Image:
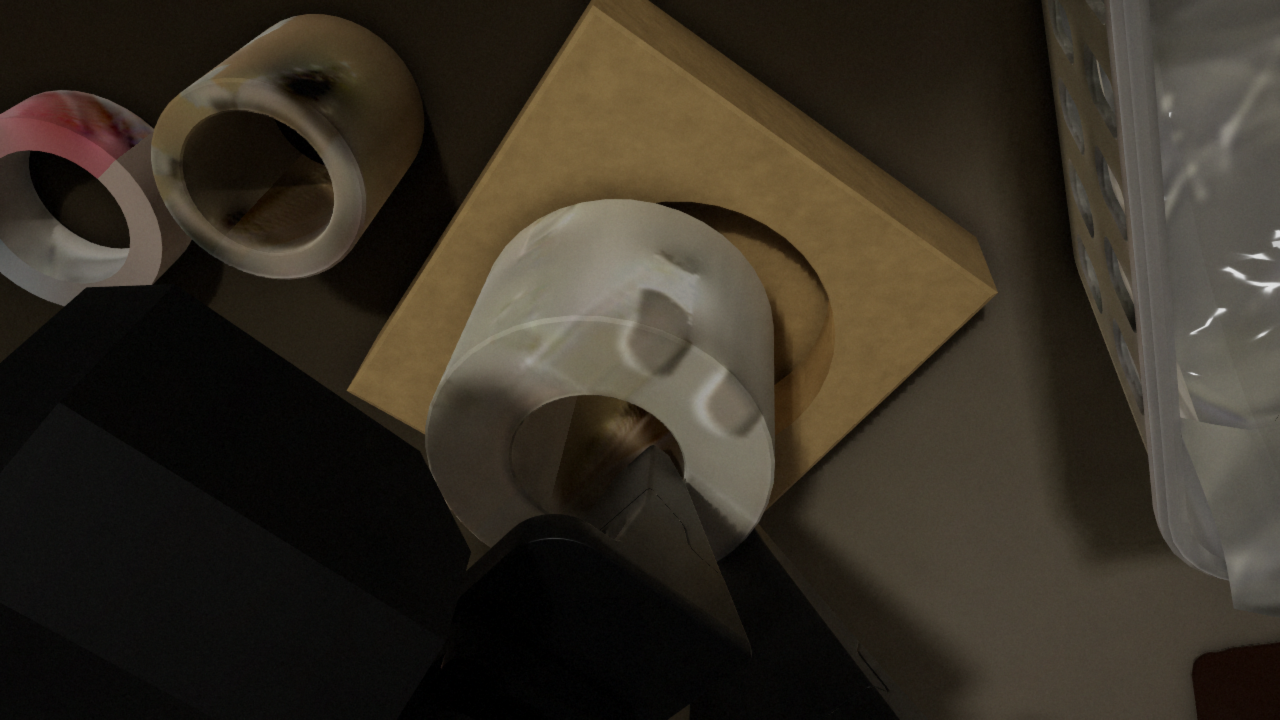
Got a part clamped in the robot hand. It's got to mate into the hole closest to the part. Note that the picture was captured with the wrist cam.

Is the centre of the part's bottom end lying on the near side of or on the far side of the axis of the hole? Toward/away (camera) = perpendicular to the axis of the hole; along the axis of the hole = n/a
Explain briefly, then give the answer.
Leading end at (625, 333), hole at (680, 341)
Gap along the axis ≈ 7.1 mm
Pushed straight in, it lands at (629, 315)
Its miss has a component of 17.7 px to the near side
Scale that way ≈ 4.0 px/mm
Offset = 17.7 / 4.0 = 4.4 mm
Answer: Near side

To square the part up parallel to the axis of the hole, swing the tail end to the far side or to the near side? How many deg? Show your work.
If it were straight, the part would be seen about 33° from end-on
It's seen about 34° from end-on
Its tail end leans 34 - 33 = 1° to the far side, so its leading end points to the near side
Answer: 1 degree to the near side

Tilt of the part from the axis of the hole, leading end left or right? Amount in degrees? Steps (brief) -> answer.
Leading end at (625, 333)
30 mm back along its center line: (606, 424)
If it were straight, that would be at (607, 423)
The difference has a component of 1.5 px left
At about 5.57 px/mm, that's 1.5 / 5.57 = 0.3 mm
Its tail end leans asin(0.3 / 30) = 1° that way, so its leading end points right
Answer: 1 degree right

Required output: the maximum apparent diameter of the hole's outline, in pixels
305

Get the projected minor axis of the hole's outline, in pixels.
255

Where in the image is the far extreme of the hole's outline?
(660, 457)

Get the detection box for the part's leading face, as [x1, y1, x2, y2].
[481, 199, 773, 447]

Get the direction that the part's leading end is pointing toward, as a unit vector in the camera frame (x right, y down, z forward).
[0.10, -0.56, 0.82]

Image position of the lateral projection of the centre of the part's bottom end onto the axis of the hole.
(678, 359)
